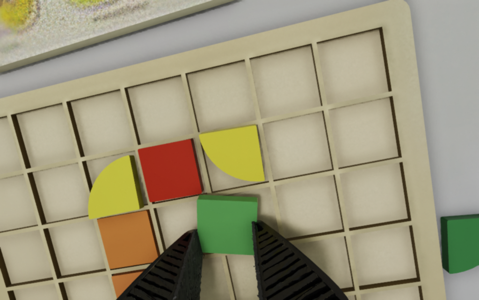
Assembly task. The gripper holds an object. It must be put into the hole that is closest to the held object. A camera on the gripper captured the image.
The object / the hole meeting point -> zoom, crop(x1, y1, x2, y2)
crop(130, 110, 310, 290)
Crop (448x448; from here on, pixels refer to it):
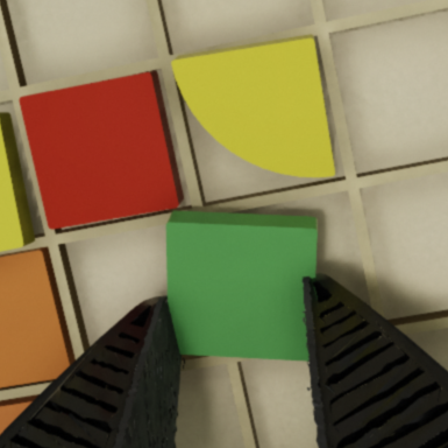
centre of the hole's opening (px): (290, 272)
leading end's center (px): (243, 279)
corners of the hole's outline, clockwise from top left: (204, 216), (348, 189), (376, 329), (234, 352)
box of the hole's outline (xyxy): [204, 189, 376, 352]
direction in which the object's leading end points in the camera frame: [0.06, -0.26, 0.96]
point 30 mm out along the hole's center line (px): (279, 345)
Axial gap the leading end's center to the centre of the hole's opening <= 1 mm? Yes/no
no
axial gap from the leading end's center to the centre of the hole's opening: 6.3 mm
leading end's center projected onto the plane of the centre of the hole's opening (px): (247, 267)
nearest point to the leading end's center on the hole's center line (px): (288, 285)
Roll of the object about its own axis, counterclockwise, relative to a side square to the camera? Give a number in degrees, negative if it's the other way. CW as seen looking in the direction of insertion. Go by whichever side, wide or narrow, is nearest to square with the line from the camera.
9
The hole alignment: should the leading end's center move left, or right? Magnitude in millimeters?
8.3 mm right
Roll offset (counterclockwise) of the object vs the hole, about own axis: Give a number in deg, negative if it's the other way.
-14
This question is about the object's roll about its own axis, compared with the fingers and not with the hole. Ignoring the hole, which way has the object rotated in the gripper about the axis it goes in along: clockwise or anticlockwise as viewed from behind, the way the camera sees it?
clockwise
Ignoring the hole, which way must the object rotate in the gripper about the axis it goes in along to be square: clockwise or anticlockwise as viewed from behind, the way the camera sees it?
anticlockwise
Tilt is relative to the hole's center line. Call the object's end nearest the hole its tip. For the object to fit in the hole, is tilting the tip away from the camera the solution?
Yes
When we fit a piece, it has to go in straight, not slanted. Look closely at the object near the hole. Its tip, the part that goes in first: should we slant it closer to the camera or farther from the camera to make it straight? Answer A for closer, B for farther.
B
